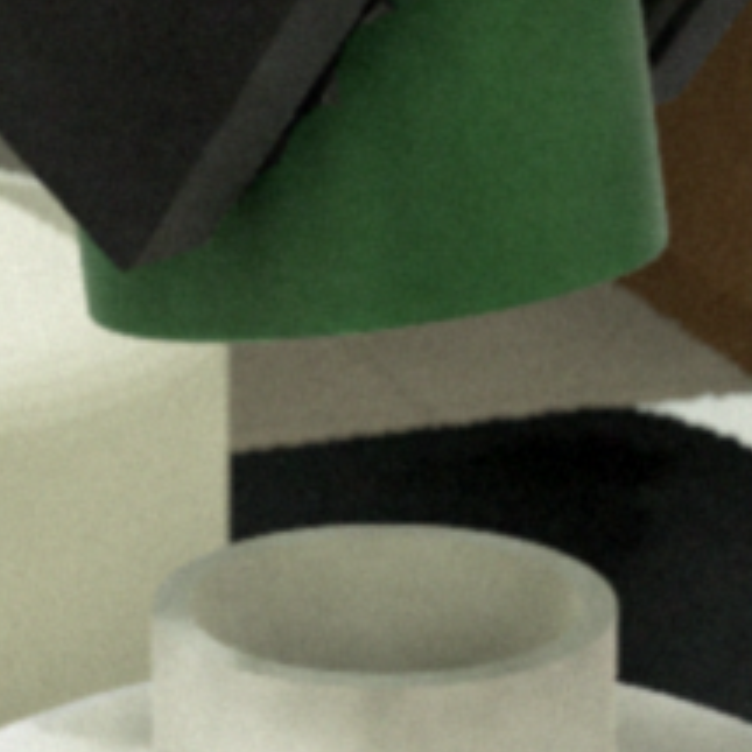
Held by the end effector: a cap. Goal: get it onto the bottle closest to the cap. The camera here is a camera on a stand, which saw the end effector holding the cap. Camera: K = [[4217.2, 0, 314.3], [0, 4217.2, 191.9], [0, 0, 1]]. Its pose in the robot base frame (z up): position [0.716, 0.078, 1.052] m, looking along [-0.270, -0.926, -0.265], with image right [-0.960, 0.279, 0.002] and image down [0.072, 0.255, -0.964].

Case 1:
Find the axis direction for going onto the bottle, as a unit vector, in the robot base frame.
[0.00, 0.00, -1.00]
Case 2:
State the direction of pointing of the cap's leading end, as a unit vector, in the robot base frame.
[-0.09, 0.15, -0.98]
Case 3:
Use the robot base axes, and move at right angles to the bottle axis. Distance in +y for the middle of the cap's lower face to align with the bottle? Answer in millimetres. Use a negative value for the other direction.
-0.1
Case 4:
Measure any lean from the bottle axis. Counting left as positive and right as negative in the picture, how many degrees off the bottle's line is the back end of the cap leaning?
8°
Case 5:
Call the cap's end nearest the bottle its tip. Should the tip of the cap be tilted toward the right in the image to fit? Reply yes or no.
no
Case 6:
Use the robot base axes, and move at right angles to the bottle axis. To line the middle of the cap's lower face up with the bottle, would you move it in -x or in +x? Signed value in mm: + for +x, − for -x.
-0.5
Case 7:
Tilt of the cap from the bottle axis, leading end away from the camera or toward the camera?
Toward
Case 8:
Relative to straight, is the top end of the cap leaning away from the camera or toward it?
It leans 7 degrees away from the camera.
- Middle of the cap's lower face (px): (378, 279)
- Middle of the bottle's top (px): (383, 599)
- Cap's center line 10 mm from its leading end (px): (354, 99)
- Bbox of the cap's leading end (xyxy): [88, 219, 666, 344]
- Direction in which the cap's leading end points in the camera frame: [0.13, 0.98, 0.15]
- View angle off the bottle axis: 69°
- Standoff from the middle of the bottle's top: 18.8 mm
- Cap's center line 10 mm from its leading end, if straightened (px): (379, 102)
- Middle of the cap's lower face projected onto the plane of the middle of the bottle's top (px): (376, 600)
